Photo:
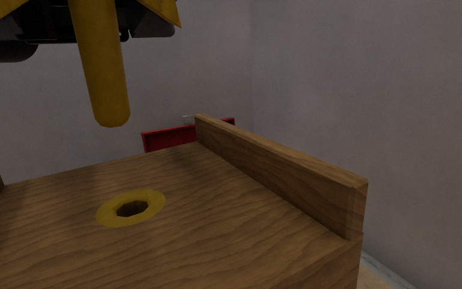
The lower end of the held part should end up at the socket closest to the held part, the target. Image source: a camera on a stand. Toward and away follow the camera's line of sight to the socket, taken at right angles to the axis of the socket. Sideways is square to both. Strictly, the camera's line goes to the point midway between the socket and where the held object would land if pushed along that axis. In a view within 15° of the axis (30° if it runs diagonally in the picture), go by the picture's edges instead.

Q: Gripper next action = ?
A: Tilt the held part's top 15.0° to the far side, pivoting on its lower end. Move the held part 2.7 mm to the far side. Then guide it straight in.
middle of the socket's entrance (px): x=131, y=206
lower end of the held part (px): x=113, y=122
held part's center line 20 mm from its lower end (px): x=101, y=56
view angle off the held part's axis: 63.4°
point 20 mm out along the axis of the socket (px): x=120, y=154
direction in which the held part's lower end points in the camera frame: [-0.08, 0.84, 0.53]
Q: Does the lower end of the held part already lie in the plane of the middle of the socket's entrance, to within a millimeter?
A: no
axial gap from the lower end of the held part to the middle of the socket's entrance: 31.9 mm
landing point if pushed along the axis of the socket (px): x=133, y=209
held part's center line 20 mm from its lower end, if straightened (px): x=98, y=54
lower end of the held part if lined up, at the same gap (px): x=112, y=120
